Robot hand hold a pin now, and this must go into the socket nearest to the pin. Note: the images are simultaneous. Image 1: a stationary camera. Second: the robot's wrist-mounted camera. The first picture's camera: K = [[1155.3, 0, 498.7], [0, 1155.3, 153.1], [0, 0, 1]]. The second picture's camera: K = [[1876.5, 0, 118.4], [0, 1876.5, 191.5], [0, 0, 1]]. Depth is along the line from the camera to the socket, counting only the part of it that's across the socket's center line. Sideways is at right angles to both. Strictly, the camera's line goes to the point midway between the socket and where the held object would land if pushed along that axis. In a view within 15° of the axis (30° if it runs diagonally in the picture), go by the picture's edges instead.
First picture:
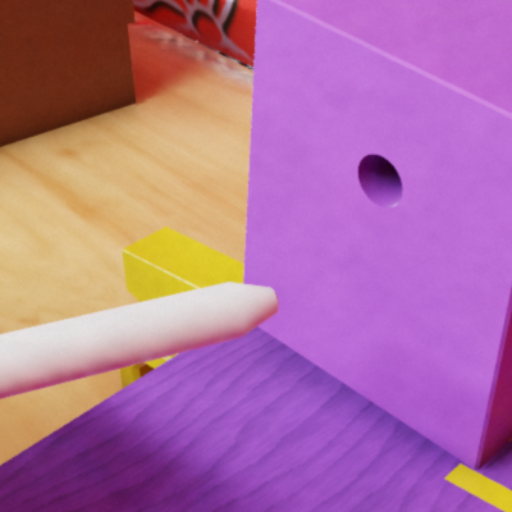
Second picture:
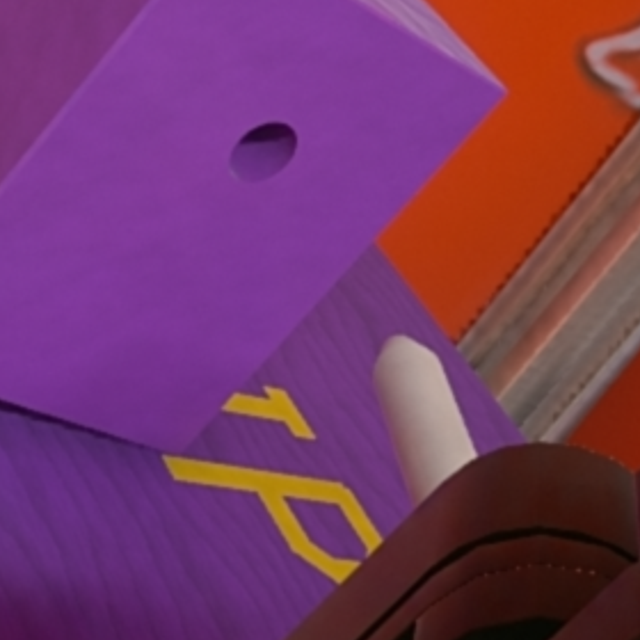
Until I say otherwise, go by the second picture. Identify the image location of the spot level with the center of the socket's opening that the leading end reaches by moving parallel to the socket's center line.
(280, 188)
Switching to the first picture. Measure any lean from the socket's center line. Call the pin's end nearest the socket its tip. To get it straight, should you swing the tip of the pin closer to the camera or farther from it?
farther
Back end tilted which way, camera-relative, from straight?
Away from the camera.
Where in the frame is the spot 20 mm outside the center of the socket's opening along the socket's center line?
(294, 230)
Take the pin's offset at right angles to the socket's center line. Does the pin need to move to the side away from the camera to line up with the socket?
Yes
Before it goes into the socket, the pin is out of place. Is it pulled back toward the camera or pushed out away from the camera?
Pulled back
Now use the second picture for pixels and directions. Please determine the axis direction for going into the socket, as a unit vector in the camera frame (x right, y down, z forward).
[-0.39, -0.61, 0.69]
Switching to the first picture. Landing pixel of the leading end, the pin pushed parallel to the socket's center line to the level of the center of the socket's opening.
(409, 215)
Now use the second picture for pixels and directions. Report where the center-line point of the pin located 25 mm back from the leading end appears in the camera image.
(441, 471)
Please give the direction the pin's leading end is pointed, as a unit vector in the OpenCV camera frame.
[-0.05, -0.44, 0.89]
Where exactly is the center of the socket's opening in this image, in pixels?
(263, 152)
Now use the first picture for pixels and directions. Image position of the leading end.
(275, 299)
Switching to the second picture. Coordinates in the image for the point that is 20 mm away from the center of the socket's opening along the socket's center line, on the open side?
(337, 253)
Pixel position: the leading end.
(397, 347)
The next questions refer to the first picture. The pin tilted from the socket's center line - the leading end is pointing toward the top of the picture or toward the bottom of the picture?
down
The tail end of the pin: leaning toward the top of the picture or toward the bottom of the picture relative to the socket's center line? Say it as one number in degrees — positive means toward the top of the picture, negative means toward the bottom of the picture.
17.8
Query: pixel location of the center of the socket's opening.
(380, 181)
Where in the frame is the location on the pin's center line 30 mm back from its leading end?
(56, 353)
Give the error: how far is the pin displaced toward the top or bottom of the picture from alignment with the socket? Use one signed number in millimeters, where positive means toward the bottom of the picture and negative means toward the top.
+7.2 mm
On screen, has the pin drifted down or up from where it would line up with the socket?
Down
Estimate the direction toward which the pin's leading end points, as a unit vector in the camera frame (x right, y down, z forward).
[0.86, -0.17, 0.49]
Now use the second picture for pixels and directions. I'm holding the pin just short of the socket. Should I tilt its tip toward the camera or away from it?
Toward the camera.
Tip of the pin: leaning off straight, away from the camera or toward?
Away
